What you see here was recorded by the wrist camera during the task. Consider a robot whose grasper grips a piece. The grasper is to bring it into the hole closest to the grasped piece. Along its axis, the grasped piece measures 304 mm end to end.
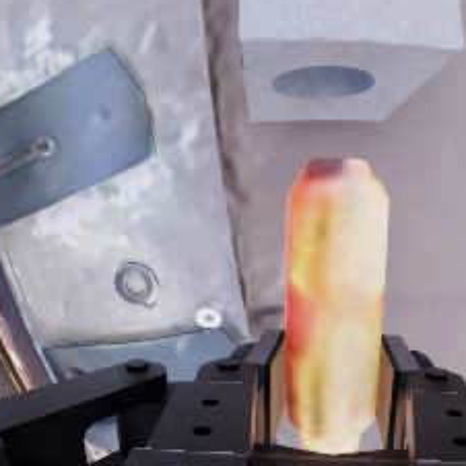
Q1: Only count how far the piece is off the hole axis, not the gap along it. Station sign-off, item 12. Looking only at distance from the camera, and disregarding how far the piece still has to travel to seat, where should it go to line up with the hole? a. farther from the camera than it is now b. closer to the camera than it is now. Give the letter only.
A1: a
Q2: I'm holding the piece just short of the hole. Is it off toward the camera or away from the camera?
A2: It's off toward the camera.
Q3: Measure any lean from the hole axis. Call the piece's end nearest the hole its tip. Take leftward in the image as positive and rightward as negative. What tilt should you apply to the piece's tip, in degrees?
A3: 4°
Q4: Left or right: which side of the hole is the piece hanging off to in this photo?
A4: right
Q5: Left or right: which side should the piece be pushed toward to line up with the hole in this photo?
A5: left
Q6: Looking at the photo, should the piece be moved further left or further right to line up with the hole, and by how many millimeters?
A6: Further left, 3.7 mm
